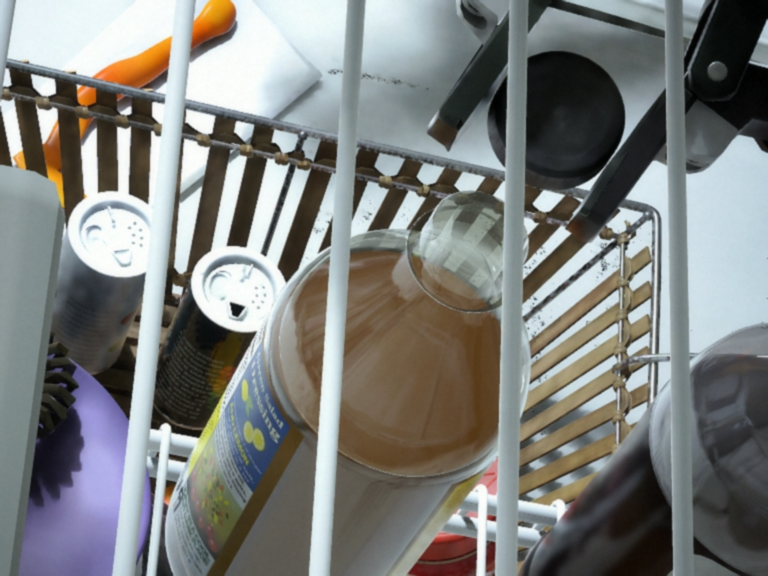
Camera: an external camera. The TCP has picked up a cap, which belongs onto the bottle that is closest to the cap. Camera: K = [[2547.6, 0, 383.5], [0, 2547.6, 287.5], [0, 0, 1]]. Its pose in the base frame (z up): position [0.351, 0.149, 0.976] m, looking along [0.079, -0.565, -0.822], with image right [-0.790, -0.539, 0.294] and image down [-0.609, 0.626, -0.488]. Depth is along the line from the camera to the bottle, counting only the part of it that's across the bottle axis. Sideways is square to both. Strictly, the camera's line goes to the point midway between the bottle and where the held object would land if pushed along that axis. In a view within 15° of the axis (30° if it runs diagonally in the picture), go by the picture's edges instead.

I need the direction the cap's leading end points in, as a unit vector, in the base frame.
[0.04, -0.37, -0.93]
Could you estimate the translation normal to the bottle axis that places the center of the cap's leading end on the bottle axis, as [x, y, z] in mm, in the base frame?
[-0.9, 13.3, 0.0]
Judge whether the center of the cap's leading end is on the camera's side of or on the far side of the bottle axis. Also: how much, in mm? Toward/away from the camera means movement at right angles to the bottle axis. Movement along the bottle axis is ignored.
Far side, 13.3 mm
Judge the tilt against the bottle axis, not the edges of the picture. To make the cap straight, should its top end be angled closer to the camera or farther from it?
It should be angled farther from the camera.
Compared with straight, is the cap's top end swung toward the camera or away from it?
The top end is swung toward the camera.
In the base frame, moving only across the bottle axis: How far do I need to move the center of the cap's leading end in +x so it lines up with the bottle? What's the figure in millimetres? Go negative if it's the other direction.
-0.9
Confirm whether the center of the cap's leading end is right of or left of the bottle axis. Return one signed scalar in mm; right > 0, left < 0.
0.5
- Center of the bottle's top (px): (481, 232)
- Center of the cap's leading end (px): (552, 126)
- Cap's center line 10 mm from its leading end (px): (560, 114)
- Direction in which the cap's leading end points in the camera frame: [-0.11, 0.20, 0.97]
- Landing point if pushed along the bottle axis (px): (507, 196)
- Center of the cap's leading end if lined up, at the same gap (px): (526, 163)
